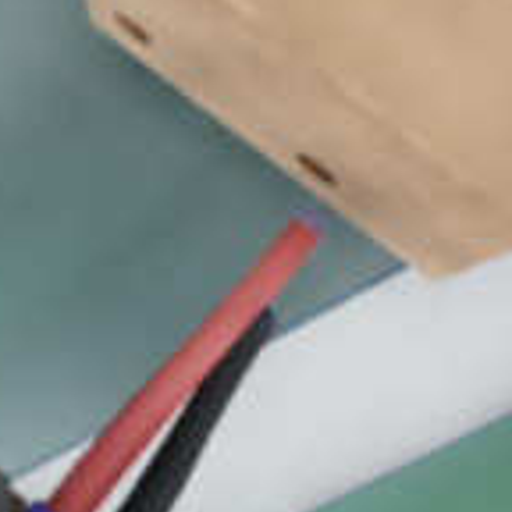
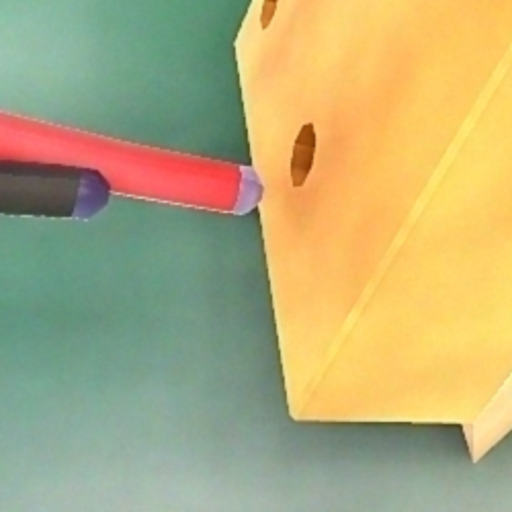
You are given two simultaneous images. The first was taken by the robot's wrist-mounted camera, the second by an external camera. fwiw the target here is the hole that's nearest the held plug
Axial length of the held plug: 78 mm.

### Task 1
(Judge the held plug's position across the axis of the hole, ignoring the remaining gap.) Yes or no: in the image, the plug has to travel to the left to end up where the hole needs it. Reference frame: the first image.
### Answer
Yes
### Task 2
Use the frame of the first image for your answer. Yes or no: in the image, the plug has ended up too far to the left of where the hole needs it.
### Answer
No
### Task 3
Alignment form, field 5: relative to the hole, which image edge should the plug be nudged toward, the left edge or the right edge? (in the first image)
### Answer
Left edge
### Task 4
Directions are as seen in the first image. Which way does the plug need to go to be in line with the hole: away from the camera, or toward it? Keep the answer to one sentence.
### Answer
It needs to go toward the camera.
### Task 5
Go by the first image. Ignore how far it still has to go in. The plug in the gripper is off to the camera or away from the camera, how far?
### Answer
Away from the camera, 3.2 mm.
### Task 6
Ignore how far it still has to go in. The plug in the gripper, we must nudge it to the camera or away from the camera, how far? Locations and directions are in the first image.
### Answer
To the camera, 3.2 mm.
